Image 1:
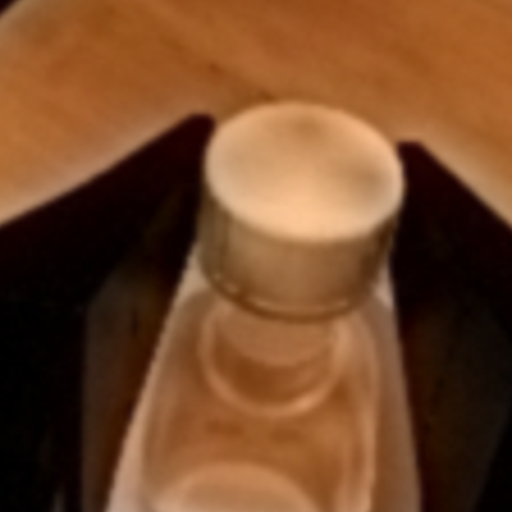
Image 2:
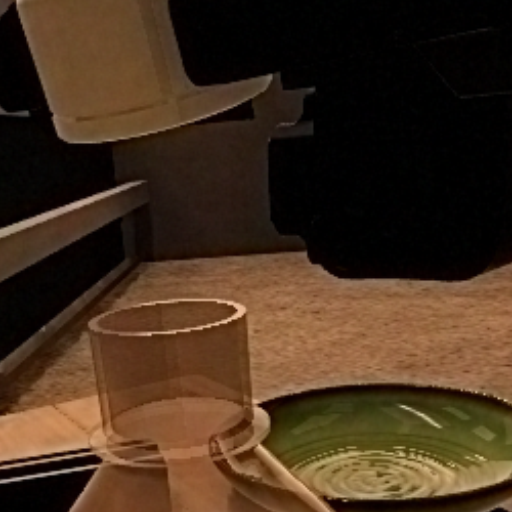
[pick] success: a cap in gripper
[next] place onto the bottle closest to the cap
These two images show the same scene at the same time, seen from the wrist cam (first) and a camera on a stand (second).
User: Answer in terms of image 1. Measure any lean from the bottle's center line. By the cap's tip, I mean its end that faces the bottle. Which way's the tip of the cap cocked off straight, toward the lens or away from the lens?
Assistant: Toward

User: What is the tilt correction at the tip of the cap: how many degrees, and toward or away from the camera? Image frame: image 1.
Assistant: 14.3° away from the camera

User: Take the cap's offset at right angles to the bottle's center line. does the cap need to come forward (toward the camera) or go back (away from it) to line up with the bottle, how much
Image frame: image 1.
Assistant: back, 4.6 mm
